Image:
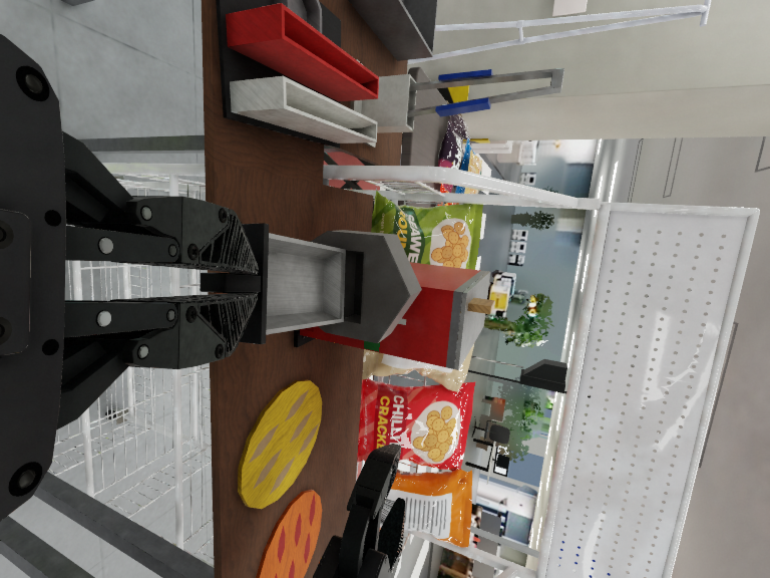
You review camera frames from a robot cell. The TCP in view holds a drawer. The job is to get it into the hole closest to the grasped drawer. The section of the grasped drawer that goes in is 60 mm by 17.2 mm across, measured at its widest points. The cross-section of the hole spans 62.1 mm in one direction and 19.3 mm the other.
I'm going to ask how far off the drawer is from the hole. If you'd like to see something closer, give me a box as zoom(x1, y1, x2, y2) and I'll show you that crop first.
zoom(150, 180, 390, 420)
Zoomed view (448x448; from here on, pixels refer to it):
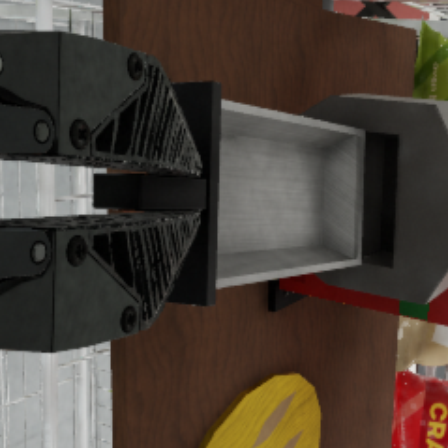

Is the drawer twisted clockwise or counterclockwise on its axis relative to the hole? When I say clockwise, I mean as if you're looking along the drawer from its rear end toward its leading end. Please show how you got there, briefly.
Across its leading end, its midline runs from (344, 263) to (348, 130)
Matched to the hole, that would run from (338, 262) to (354, 130)
So it's rolled about 6° counterclockwise
=> Counterclockwise

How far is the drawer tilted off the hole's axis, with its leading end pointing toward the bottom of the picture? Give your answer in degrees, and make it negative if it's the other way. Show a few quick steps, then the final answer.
Leading end at (346, 197)
50 mm back along its center line: (279, 195)
If it were straight, that would be at (278, 218)
The difference has a component of 21.4 px toward the top of the picture
At about 2.63 px/mm, that's 21.4 / 2.63 = 8.1 mm
Its rear end leans asin(8.1 / 50) = 9° that way, so its leading end points toward the bottom of the picture
=> 9

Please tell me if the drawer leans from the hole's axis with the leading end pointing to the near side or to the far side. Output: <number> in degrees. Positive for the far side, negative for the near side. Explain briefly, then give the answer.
If it were straight, the drawer would be seen about 33° from end-on
It's seen about 30° from end-on
Its rear end leans 33 - 30 = 3° to the near side, so its leading end points to the far side
=> 3

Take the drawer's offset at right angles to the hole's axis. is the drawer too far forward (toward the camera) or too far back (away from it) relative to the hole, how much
too far back, 7.8 mm

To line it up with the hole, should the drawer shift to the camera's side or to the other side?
the camera's side

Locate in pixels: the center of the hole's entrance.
(377, 200)

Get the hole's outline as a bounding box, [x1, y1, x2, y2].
[356, 130, 399, 268]

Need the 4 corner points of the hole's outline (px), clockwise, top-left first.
(360, 130), (399, 134), (392, 268), (356, 261)

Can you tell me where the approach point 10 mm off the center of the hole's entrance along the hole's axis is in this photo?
(366, 204)

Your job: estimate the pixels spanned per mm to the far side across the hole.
1.9

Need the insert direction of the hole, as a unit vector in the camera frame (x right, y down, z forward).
[0.40, -0.17, 0.90]

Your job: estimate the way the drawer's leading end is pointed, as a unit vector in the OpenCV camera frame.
[0.38, 0.00, 0.92]

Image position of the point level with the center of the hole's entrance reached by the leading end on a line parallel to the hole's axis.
(359, 193)
